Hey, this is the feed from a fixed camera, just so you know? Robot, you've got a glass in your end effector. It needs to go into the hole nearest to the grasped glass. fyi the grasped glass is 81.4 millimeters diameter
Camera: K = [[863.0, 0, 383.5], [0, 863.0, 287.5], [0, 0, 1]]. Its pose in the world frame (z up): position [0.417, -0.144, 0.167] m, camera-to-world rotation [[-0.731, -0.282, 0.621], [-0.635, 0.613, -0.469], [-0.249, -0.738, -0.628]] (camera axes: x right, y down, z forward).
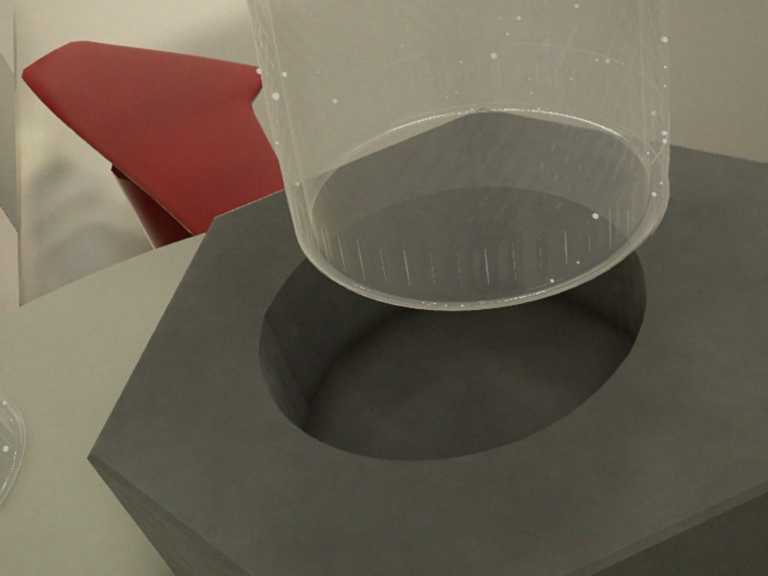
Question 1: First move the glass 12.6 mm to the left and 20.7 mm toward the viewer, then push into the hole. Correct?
Not yet. Tilt the glass's upper end 5° to the left, pivoting on its bottom. Then make that move, and slide it straight in.

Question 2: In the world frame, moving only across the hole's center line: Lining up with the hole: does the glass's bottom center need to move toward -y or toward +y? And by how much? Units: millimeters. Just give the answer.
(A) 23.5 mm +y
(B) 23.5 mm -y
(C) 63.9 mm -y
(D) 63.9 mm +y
A

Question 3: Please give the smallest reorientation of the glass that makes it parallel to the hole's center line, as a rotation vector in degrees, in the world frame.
[-5, 3, 0]

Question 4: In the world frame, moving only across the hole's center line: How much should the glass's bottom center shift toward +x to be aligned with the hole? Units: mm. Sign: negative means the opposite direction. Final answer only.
-6.1

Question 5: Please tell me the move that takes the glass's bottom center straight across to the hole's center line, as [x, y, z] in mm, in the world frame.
[-6.1, 23.5, 0.0]

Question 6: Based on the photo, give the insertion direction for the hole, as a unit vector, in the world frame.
[0.00, 0.00, -1.00]

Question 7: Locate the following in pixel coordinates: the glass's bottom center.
[475, 193]

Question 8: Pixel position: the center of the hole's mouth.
[442, 302]

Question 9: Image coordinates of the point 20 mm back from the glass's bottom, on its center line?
[466, 112]

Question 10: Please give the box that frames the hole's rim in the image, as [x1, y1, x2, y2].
[258, 186, 645, 460]

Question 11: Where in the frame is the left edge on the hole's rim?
[257, 348]

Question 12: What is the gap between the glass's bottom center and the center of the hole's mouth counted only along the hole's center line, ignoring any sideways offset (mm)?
10.6 mm

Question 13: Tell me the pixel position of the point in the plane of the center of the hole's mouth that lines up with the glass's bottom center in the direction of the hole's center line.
[484, 231]

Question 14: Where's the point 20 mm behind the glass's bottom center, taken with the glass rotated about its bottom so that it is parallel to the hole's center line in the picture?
[458, 115]
